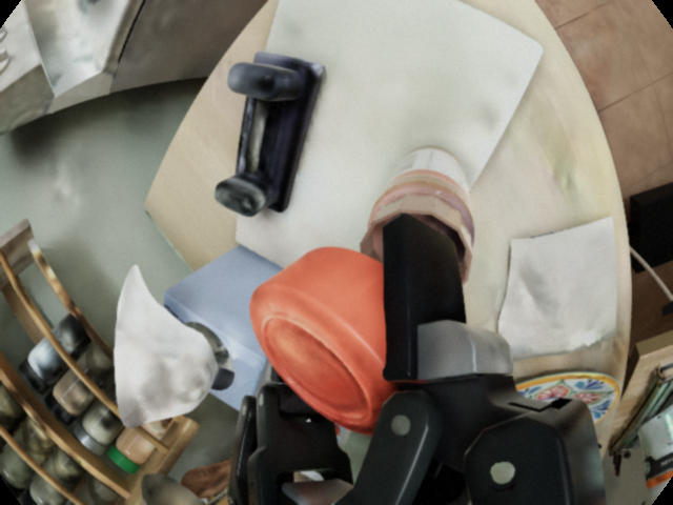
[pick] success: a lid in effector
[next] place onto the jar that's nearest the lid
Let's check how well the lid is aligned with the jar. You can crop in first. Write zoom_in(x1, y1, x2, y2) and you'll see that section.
zoom_in(240, 110, 540, 410)
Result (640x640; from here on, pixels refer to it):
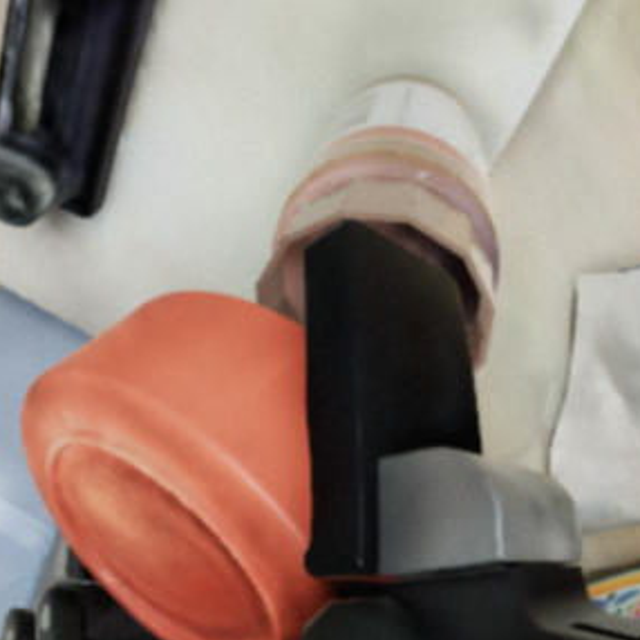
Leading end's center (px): (249, 468)
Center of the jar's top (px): (372, 323)
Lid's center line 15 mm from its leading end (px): (181, 535)
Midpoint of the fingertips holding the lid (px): (245, 322)
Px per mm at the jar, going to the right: 5.0
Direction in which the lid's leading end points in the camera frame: [0.62, -0.42, 0.67]
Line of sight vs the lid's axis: 55 degrees
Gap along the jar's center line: 44 mm
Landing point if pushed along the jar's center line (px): (315, 302)
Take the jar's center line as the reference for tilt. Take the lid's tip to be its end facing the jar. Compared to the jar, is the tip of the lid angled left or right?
Right.
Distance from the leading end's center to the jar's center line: 12 mm
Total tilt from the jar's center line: 18 degrees
